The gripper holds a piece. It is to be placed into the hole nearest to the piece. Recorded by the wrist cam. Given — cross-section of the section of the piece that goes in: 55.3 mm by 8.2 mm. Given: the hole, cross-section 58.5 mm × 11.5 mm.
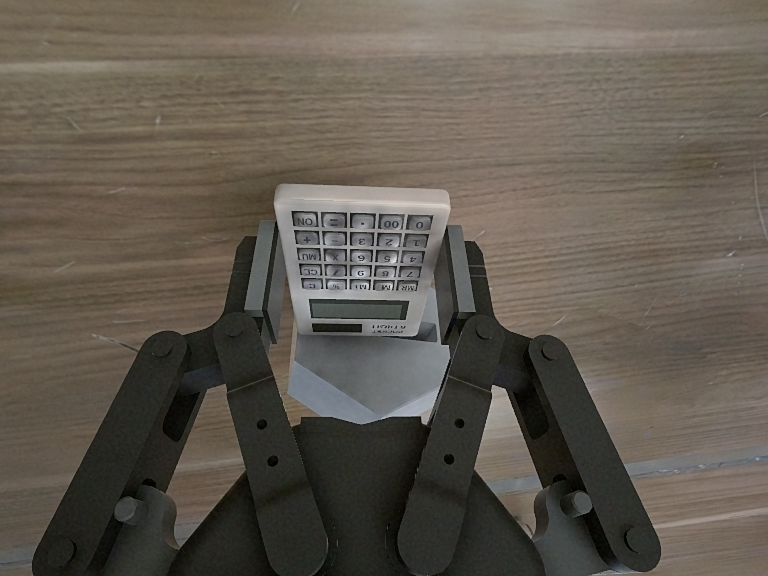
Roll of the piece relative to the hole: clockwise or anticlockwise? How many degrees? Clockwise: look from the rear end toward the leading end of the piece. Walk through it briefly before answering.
Across its leading end, its midline runs from (299, 328) to (415, 329)
Matched to the hole, that would run from (299, 327) to (415, 330)
So it's rolled about 0°
Answer: 0 degrees
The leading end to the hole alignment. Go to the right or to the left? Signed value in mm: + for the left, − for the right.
-9.3
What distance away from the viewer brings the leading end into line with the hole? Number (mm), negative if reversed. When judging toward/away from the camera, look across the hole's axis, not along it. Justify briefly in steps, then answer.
Leading end at (358, 328), hole at (380, 326)
Gap along the axis ≈ 5.0 mm
Pushed straight in, it lands at (355, 334)
Its miss has a component of 17.5 px toward the viewer
Scale that way ≈ 1.73 px/mm
Offset = 17.5 / 1.73 = 10.1 mm
Answer: 10.1
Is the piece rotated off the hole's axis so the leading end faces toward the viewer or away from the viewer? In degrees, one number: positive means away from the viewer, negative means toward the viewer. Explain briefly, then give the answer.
Leading end at (358, 328)
50 mm back along its center line: (360, 264)
If it were straight, that would be at (385, 261)
The difference has a component of 11.1 px toward the viewer
At about 1.98 px/mm, that's 11.1 / 1.98 = 5.6 mm
Its rear end leans asin(5.6 / 50) = 6° that way, so its leading end points away from the viewer
Answer: 6
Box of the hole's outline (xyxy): [320, 309, 437, 343]
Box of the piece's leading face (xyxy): [298, 320, 416, 337]
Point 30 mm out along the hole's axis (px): (397, 290)
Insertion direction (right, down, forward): [-0.25, 0.58, 0.77]
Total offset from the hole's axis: 13.7 mm
